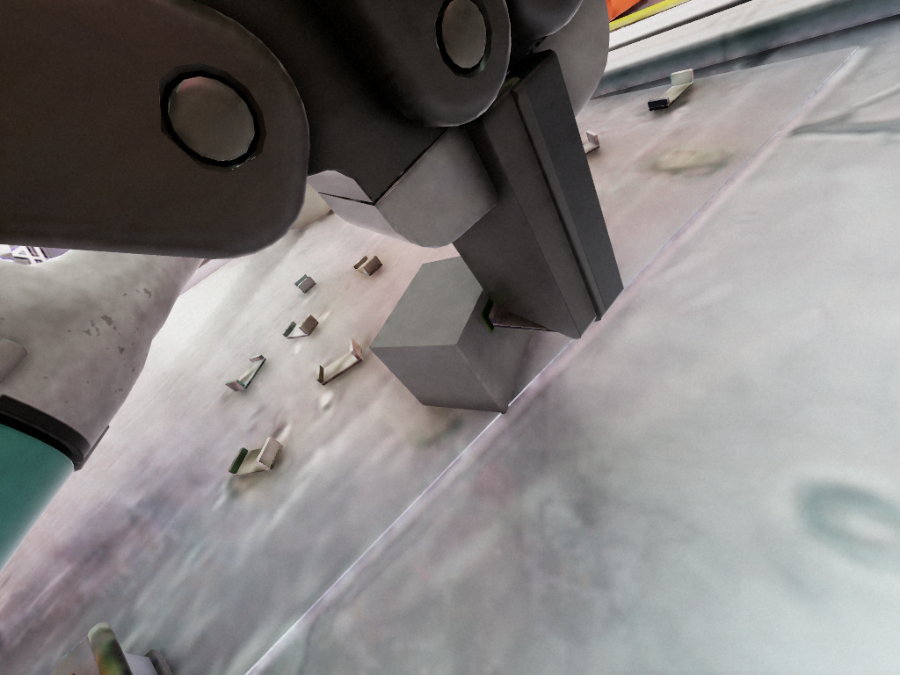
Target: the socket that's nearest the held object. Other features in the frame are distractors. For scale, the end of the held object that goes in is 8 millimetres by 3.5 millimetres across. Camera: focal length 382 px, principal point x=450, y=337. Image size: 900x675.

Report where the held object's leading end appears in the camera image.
x=496, y=306

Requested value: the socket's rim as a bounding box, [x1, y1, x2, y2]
[481, 282, 506, 331]

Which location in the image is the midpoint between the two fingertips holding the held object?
x=553, y=299

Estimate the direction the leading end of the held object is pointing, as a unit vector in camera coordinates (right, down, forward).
[-0.85, -0.09, 0.52]

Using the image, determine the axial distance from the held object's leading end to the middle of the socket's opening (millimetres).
3

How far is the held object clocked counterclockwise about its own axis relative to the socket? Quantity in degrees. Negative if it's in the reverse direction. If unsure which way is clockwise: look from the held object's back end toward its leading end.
+9

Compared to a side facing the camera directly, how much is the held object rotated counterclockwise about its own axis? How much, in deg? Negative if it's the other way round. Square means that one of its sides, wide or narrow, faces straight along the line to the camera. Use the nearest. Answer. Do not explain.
-35

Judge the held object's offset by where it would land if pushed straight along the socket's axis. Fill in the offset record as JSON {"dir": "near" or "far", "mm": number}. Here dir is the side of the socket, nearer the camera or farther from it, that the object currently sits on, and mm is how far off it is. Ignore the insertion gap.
{"dir": "near", "mm": 4}

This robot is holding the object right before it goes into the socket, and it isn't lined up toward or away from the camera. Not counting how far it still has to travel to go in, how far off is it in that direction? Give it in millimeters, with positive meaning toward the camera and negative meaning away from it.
+4 mm

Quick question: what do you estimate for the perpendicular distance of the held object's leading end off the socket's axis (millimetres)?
4
